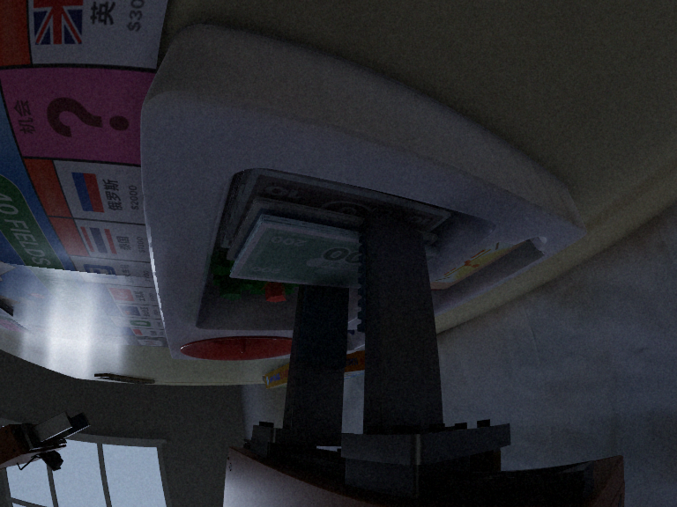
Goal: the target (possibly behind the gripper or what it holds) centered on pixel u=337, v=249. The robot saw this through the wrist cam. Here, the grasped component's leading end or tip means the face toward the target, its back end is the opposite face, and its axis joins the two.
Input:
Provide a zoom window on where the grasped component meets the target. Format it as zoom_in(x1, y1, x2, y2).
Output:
zoom_in(110, 0, 520, 410)
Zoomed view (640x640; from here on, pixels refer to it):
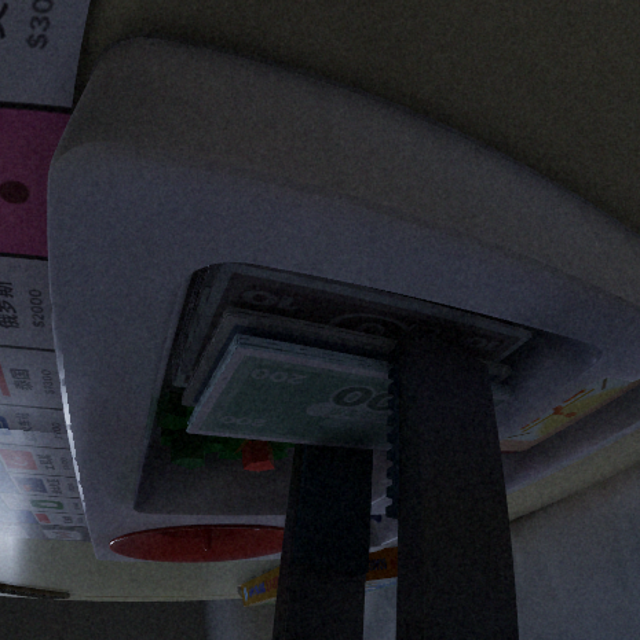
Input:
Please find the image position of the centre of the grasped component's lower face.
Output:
[358, 404]
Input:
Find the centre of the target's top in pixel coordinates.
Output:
[354, 388]
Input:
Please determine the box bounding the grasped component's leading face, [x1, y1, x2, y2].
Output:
[186, 331, 514, 444]
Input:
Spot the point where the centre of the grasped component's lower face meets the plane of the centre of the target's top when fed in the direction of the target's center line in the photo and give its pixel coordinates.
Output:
[356, 394]
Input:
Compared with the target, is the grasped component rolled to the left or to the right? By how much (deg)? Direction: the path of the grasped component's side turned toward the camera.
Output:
0.9° right
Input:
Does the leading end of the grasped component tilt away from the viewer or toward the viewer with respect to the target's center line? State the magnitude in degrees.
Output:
1.0° away
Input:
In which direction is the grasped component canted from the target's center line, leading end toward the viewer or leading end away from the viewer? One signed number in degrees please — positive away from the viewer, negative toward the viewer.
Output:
1.0
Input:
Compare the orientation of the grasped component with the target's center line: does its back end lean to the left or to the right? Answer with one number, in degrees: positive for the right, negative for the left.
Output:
0.3
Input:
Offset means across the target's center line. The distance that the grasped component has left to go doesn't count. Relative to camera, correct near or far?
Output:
Near
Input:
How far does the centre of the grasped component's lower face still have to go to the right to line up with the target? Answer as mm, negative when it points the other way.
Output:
-0.4
